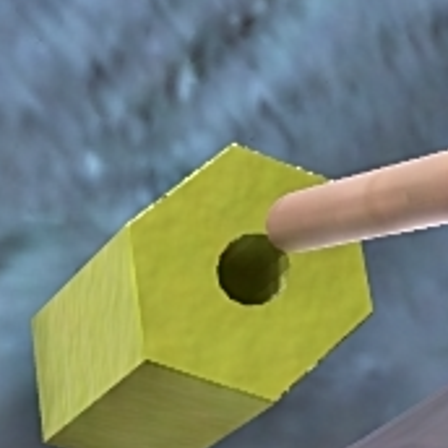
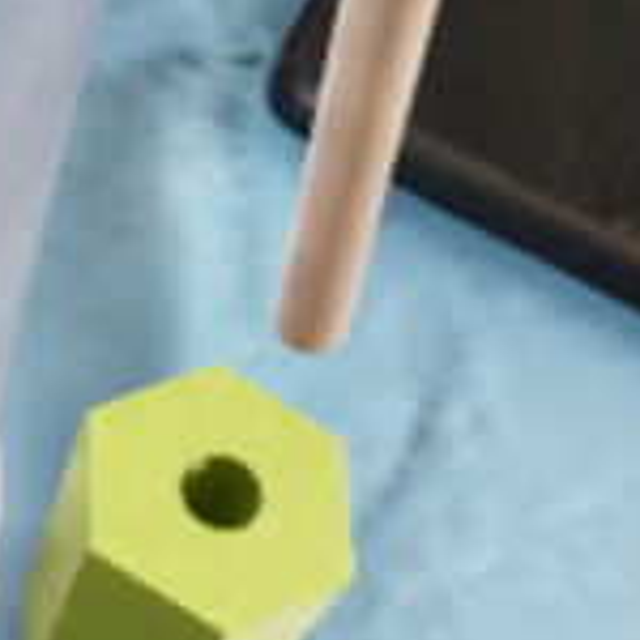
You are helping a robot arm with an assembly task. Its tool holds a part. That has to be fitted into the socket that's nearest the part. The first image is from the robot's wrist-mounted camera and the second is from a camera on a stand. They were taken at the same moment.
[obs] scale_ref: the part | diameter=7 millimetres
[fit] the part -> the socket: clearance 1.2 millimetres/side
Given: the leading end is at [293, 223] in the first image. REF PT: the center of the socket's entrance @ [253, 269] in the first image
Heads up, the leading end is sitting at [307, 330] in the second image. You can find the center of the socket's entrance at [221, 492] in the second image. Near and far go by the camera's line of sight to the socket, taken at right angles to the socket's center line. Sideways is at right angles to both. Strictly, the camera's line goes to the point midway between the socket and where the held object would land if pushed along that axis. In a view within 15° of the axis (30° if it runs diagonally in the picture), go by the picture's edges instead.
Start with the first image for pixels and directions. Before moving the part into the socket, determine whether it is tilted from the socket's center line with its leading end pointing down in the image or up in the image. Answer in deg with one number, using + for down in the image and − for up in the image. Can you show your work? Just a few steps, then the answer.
Leading end at [293, 223]
30 mm back along its center line: [381, 202]
If it were straight, that would be at [389, 143]
The difference has a component of 57.1 px down in the image
At about 9.12 px/mm, that's 57.1 / 9.12 = 6.3 mm
Its rear end leans asin(6.3 / 30) = 12° that way, so its leading end points up in the image
Final answer: -12
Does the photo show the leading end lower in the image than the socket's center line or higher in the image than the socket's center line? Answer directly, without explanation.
Lower
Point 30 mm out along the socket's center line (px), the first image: [337, 200]
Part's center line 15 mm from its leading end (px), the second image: [339, 202]
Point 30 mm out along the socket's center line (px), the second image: [314, 329]
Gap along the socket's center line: 25.1 mm
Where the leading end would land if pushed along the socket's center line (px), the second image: [231, 465]
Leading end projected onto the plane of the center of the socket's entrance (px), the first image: [225, 279]
